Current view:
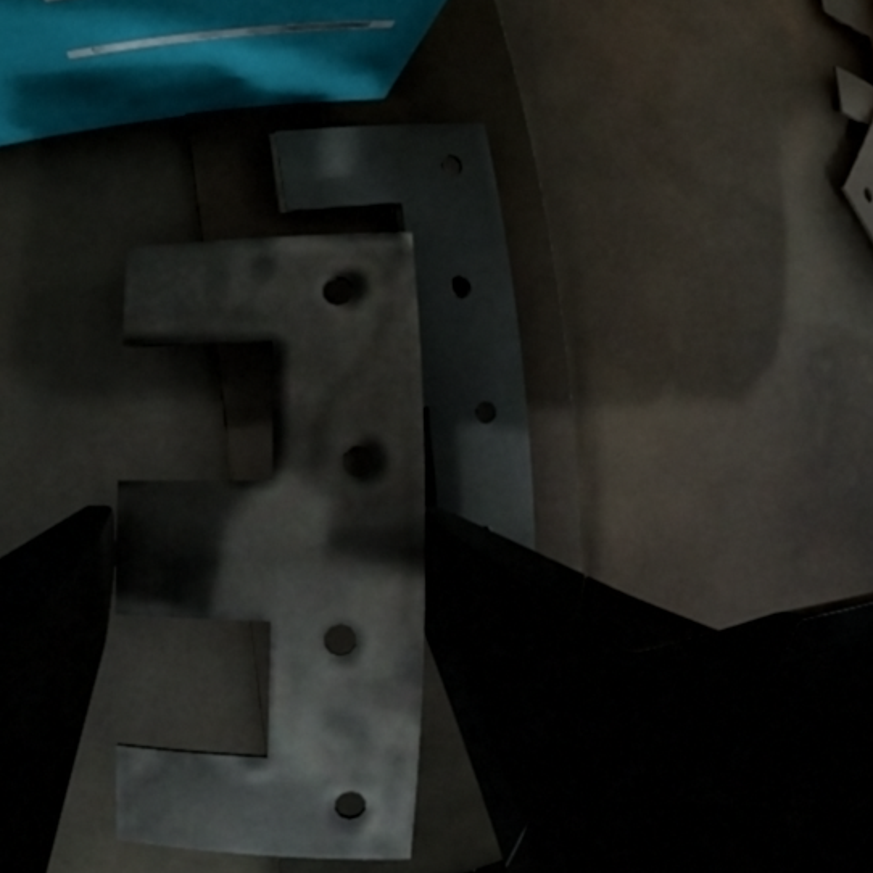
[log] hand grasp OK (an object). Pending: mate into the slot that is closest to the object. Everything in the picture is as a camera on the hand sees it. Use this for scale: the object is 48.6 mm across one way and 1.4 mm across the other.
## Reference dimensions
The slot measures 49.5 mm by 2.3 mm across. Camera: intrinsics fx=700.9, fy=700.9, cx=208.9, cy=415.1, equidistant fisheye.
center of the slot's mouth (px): (233, 32)
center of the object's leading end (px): (266, 239)
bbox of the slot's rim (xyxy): [91, 21, 371, 53]
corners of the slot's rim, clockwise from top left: (91, 48), (371, 21), (368, 27), (93, 53)
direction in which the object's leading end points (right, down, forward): [0.01, -0.99, 0.16]
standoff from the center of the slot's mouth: 38 mm
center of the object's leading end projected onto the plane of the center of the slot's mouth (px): (236, 40)

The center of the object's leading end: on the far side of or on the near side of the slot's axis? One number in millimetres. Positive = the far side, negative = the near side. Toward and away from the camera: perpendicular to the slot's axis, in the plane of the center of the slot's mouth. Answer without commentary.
3

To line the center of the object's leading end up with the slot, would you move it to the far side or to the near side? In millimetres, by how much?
3 mm to the near side

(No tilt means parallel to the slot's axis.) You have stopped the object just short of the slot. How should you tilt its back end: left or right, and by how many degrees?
Right, 7°

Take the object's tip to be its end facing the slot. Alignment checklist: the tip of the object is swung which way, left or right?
right

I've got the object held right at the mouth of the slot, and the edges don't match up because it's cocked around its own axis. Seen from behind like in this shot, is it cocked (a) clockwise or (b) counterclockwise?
b

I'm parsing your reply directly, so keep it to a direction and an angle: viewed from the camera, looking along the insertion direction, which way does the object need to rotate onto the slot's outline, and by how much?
clockwise 11°

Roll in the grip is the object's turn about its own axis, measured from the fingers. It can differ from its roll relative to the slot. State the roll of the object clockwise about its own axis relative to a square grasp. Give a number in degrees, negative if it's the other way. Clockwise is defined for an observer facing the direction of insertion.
-12

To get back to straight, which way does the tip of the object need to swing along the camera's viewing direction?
Toward the camera

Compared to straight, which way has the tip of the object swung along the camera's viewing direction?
Away from the camera
